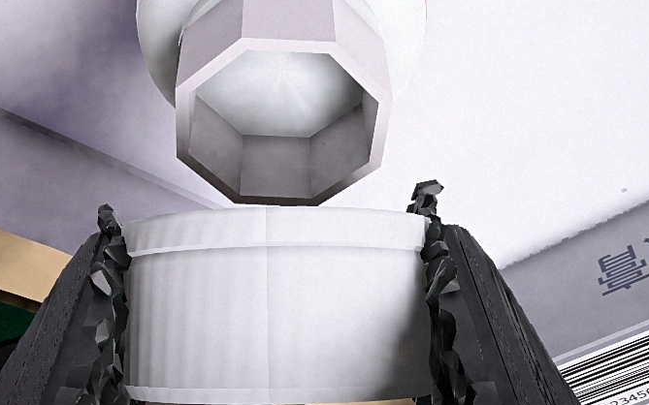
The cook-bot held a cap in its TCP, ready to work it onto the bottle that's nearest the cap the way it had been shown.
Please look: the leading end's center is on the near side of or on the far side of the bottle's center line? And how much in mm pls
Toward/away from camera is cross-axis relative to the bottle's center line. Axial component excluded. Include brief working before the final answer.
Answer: Leading end at (277, 228), bottle at (281, 129)
Gap along the axis ≈ 15.5 mm
Pushed straight on, it lands at (277, 126)
Its miss has a component of 2.8 px to the near side
Scale that way ≈ 7.27 px/mm
Offset = 2.8 / 7.27 = 0.4 mm
Answer: near side, 0.4 mm

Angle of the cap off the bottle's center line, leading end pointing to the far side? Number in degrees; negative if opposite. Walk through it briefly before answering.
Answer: If it were straight, the cap would be seen about 45° from end-on
It's seen about 83° from end-on
Its back end leans 83 - 45 = 38° to the far side, so its leading end points to the near side
Answer: -38

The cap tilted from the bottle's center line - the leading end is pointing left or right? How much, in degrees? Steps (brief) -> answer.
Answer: Leading end at (277, 228)
10 mm back along its center line: (279, 335)
If it were straight, that would be at (277, 309)
The difference has a component of 1.9 px right
At about 11.15 px/mm, that's 1.9 / 11.15 = 0.2 mm
Its back end leans asin(0.2 / 10) = 1° that way, so its leading end points left
Answer: left, 1 deg

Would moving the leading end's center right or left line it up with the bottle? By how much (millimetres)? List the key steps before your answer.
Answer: Leading end at (277, 228), bottle at (281, 129)
Gap along the axis ≈ 15.5 mm
Pushed straight on, it lands at (277, 126)
Its miss has a component of 4.3 px left
Scale that way ≈ 9.3 px/mm
Offset = 4.3 / 9.3 = 0.5 mm
Answer: right, 0.5 mm

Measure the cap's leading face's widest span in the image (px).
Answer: 319 px

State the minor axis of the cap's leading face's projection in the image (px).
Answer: 38 px

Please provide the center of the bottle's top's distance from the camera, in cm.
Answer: 9.9 cm

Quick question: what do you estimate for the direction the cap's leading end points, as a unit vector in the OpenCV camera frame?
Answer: [-0.01, -0.98, 0.18]
